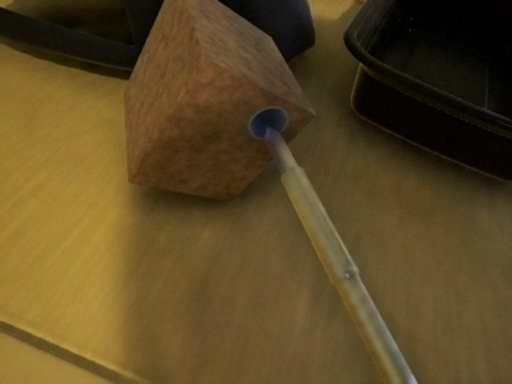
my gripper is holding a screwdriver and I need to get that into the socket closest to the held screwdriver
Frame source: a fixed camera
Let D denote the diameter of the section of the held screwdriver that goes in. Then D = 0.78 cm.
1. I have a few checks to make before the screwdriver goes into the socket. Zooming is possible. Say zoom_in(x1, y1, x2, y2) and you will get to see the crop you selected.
zoom_in(200, 70, 320, 190)
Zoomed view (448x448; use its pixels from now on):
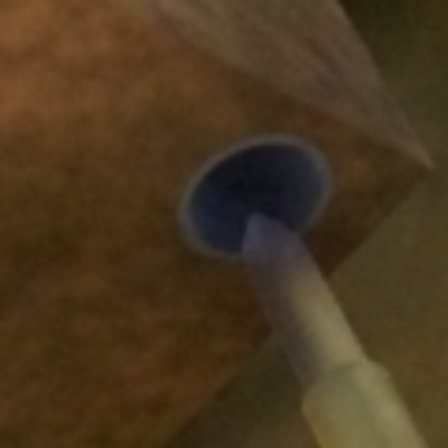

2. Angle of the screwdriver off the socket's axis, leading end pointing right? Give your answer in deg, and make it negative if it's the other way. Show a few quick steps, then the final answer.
Leading end at (253, 217)
20 mm back along its center line: (335, 374)
If it were straight, that would be at (321, 375)
The difference has a component of 13.1 px right
At about 11.64 px/mm, that's 13.1 / 11.64 = 1.1 mm
Its back end leans asin(1.1 / 20) = 3° that way, so its leading end points left
Answer: -3

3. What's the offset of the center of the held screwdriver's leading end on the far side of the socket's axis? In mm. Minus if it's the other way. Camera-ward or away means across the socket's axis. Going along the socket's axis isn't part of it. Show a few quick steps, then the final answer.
Leading end at (253, 217), socket at (256, 201)
Gap along the axis ≈ 0.0 mm
Pushed straight in, it lands at (253, 217)
Its miss has a component of 13.6 px to the far side
Scale that way ≈ 7.33 px/mm
Offset = 13.6 / 7.33 = 1.9 mm
Answer: +1.9

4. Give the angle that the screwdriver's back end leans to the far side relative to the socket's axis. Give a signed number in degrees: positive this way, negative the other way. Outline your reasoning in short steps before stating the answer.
Leading end at (253, 217)
20 mm back along its center line: (335, 374)
If it were straight, that would be at (321, 375)
The difference has a component of 5.3 px to the far side
At about 6.49 px/mm, that's 5.3 / 6.49 = 0.8 mm
Its back end leans asin(0.8 / 20) = 2° that way, so its leading end points to the near side
Answer: +2
